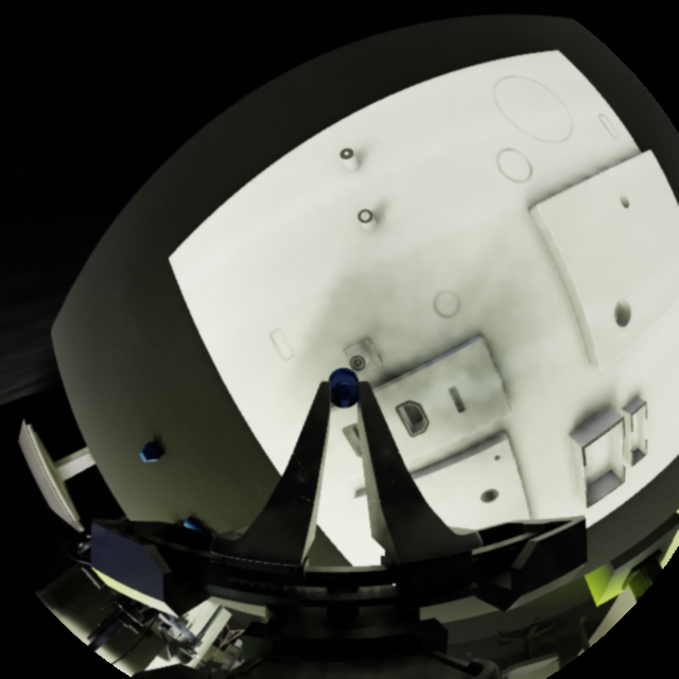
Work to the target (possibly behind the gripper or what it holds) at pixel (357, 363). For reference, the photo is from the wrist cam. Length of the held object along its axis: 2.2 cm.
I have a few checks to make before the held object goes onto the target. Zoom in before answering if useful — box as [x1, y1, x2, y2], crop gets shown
[280, 330, 390, 440]
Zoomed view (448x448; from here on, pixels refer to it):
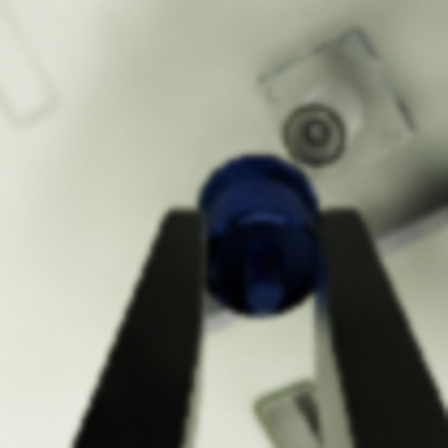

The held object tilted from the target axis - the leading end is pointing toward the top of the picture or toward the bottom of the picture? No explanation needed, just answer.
up

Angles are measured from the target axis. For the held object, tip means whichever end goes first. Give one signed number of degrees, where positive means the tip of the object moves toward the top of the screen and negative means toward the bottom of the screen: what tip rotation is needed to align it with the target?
-7

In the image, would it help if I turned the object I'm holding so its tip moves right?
Yes

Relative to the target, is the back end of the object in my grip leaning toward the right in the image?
Yes

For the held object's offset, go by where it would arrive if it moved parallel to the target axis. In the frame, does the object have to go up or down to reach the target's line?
It has to go up in the frame.

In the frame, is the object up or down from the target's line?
It's down from the line in the frame.

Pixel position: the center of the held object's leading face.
(257, 208)

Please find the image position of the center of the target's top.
(314, 137)

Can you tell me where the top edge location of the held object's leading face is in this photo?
(258, 151)

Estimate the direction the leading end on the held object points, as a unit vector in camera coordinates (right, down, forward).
[-0.02, -0.28, 0.96]

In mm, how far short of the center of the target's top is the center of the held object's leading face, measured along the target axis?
15 mm

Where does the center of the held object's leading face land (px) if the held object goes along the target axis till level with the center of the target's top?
(284, 174)

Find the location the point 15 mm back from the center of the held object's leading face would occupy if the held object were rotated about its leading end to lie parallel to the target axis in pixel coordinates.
(225, 249)
